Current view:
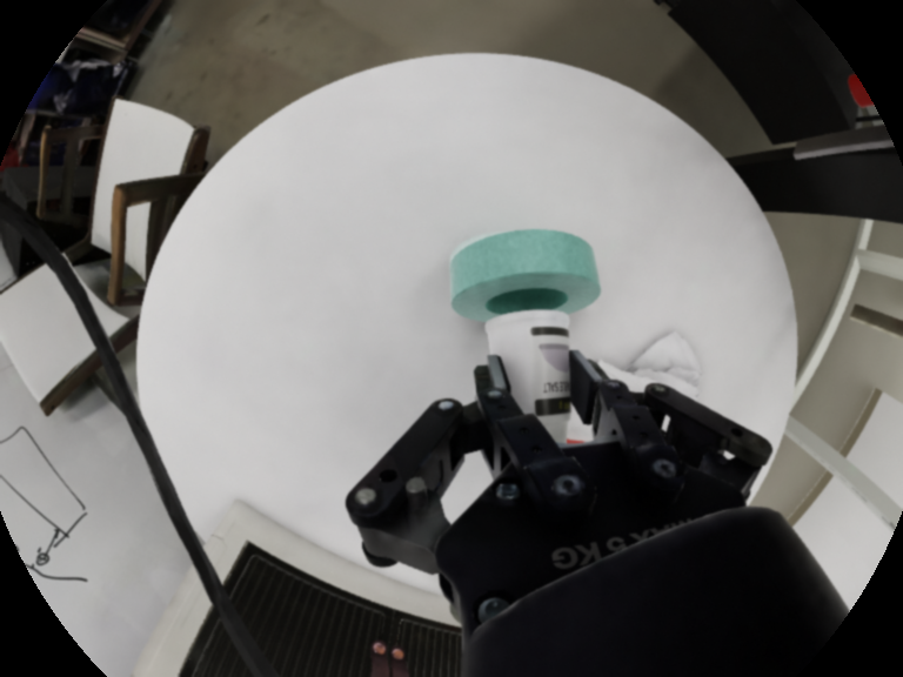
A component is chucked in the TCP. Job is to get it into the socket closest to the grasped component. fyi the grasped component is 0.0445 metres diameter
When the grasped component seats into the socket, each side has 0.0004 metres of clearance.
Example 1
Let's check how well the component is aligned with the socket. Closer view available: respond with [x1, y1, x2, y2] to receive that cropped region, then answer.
[470, 280, 650, 460]
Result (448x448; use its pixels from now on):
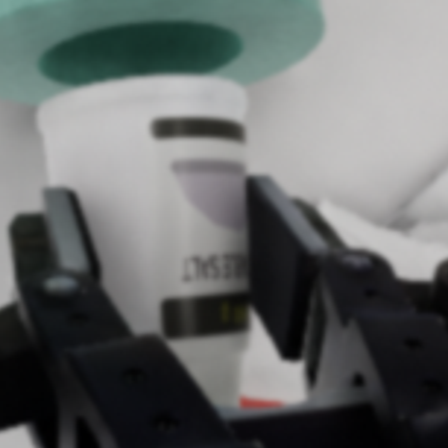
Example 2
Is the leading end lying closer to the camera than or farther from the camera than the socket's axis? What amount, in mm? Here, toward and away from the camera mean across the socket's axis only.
2.5 mm closer
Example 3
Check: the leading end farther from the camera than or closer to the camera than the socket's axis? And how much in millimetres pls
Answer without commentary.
2.5 mm closer
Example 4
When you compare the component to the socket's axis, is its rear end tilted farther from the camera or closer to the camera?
farther
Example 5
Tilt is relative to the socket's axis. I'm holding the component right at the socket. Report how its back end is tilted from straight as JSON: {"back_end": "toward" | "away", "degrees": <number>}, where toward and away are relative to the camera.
{"back_end": "away", "degrees": 2}
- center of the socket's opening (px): (140, 58)
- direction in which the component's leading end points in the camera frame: [-0.04, -0.98, 0.18]
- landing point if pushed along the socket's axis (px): (136, 55)
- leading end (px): (141, 100)
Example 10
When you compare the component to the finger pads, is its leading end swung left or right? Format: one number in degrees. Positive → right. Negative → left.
+1
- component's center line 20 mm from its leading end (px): (148, 195)
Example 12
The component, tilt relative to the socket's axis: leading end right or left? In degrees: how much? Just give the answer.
1° right
